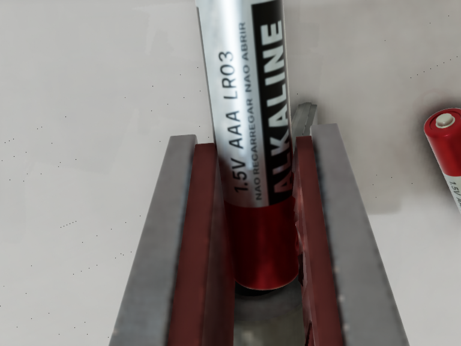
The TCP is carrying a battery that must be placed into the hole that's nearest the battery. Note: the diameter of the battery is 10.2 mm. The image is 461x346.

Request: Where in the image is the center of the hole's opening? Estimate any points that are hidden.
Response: (253, 269)

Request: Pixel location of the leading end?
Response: (266, 276)

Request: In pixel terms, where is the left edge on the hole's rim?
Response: (219, 273)

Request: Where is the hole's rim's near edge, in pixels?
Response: (256, 296)

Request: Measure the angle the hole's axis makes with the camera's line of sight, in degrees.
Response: 44°

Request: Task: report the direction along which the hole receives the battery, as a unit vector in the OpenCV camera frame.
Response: [0.11, 0.81, 0.58]

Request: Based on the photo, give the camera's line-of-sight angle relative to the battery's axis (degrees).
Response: 53°

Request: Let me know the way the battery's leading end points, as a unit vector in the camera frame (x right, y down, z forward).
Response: [0.11, 0.90, 0.42]

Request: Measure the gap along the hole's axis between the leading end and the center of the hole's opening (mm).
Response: 3 mm

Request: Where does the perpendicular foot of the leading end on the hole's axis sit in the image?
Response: (251, 255)

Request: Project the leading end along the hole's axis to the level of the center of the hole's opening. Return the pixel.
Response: (267, 290)

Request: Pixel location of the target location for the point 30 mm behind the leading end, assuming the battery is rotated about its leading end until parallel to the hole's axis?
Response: (247, 95)

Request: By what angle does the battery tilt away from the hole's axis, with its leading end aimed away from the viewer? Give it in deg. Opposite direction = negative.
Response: -10

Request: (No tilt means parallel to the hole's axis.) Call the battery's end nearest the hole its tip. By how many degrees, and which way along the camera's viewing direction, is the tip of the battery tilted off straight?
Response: 10° toward the camera

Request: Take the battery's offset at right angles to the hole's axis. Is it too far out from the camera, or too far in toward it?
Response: Too far in toward the camera, 5 mm.

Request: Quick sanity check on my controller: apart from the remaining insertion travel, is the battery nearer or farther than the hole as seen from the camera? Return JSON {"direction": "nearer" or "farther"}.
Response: {"direction": "nearer"}

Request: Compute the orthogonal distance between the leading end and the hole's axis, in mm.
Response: 5 mm
